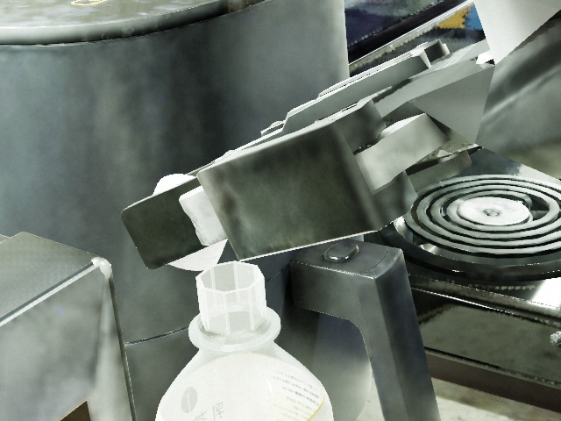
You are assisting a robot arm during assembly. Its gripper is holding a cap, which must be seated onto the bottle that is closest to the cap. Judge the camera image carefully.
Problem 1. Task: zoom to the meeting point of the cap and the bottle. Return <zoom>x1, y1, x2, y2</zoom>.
<zoom>90, 110, 390, 410</zoom>
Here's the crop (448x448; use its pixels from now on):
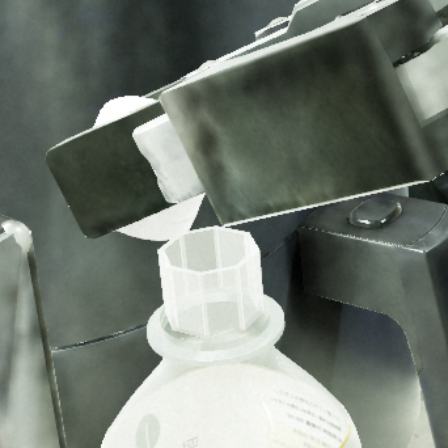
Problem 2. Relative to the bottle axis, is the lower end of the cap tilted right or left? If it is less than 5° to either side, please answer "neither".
Left
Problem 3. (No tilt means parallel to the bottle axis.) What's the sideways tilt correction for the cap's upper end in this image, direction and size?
Left, 27°
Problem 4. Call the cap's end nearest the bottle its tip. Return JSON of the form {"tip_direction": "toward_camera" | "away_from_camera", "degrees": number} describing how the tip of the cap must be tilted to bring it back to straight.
{"tip_direction": "toward_camera", "degrees": 7}
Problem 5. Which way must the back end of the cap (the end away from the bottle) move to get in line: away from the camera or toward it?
Away from the camera
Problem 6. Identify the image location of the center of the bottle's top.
[208, 249]
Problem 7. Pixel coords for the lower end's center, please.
[131, 201]
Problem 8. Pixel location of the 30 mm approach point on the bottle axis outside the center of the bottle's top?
[196, 131]
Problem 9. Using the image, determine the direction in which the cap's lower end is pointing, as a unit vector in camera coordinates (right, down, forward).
[-0.40, 0.81, 0.42]
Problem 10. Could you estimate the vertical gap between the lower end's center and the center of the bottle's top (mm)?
15.2 mm
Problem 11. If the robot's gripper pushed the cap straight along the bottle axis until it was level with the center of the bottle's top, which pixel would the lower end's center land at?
[139, 259]
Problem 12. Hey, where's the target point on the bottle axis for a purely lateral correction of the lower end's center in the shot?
[202, 191]
